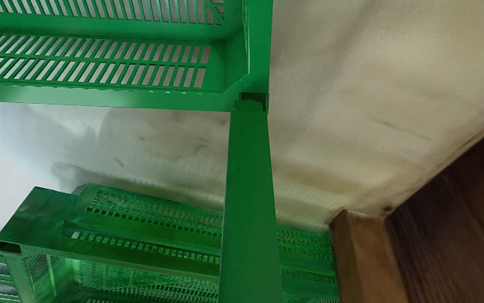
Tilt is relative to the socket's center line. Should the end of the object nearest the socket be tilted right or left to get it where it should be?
right
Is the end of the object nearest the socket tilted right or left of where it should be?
left
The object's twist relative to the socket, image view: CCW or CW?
CW
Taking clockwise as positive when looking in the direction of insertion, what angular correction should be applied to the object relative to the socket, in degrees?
-5°
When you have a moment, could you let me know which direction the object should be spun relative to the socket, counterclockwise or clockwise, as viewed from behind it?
Counterclockwise
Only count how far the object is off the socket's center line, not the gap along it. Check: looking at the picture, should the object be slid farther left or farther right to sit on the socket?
Farther right
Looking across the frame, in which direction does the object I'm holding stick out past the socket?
To the left.
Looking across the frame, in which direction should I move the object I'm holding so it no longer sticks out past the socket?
To the right.
